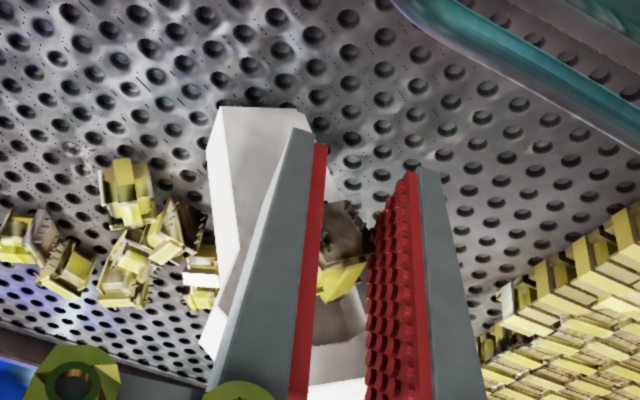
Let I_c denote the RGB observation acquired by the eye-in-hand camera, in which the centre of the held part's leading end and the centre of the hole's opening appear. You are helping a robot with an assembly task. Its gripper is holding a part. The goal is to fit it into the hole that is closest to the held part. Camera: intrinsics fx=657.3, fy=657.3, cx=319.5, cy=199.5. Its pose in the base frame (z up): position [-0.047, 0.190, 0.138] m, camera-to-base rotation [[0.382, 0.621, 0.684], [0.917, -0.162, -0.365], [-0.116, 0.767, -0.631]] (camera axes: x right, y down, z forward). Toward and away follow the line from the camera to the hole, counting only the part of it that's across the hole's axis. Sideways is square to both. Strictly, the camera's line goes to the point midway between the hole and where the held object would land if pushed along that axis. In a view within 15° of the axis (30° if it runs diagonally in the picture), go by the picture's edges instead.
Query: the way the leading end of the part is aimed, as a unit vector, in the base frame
[0.74, -0.65, 0.16]

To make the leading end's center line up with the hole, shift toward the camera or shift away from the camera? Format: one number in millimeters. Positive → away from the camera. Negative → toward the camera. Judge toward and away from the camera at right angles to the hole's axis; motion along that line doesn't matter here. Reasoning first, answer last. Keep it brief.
Leading end at [316, 270], hole at [317, 296]
Gap along the axis ≈ 3.7 mm
Pushed straight in, it lands at [310, 278]
Its miss has a component of 10.6 px away from the camera
Scale that way ≈ 3.66 px/mm
Offset = 10.6 / 3.66 = 2.9 mm
Answer: -2.9

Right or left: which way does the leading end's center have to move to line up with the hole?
Right

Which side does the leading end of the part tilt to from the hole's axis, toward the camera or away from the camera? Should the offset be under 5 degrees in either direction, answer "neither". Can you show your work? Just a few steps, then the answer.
If it were straight, the part would be seen about 36° from end-on
It's seen about 44° from end-on
Its rear end leans 44 - 36 = 8° away from the camera, so its leading end points toward the camera
Answer: Toward

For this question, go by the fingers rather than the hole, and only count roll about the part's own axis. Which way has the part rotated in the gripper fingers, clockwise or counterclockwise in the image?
Counterclockwise

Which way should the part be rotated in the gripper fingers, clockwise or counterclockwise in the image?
Clockwise

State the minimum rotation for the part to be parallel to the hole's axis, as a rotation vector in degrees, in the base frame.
[6, 7, -1]

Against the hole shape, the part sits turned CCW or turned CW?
CCW

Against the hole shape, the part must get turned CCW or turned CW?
CW

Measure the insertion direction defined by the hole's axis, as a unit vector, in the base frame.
[0.74, -0.67, 0.00]

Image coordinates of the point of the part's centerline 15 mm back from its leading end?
[339, 226]

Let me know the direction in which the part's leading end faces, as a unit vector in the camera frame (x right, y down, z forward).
[-0.33, 0.69, 0.65]

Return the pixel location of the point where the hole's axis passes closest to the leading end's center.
[322, 288]
